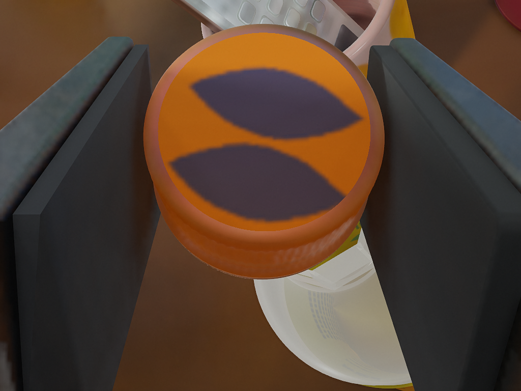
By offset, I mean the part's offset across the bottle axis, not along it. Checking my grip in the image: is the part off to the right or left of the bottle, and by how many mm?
Left, 1.0 mm
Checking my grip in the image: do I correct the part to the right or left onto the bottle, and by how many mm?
Right, 1.0 mm
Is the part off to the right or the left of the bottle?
It's off to the left.
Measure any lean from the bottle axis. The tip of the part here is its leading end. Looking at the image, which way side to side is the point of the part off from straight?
Left
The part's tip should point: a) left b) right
b
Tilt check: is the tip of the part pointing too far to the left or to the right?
left
